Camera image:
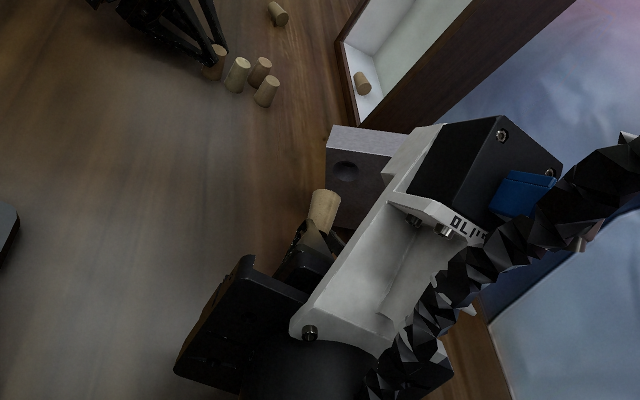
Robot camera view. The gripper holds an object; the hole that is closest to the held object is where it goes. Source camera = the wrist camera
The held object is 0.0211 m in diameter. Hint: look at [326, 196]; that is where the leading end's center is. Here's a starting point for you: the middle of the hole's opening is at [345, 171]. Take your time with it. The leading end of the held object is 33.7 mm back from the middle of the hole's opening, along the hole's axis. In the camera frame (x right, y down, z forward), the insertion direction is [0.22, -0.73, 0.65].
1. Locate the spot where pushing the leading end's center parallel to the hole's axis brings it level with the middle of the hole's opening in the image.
[335, 166]

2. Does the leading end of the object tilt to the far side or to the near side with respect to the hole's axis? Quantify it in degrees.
12° to the near side

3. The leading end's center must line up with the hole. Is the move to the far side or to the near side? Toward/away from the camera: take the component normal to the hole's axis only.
Far side

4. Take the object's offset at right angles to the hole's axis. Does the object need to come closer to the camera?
No.
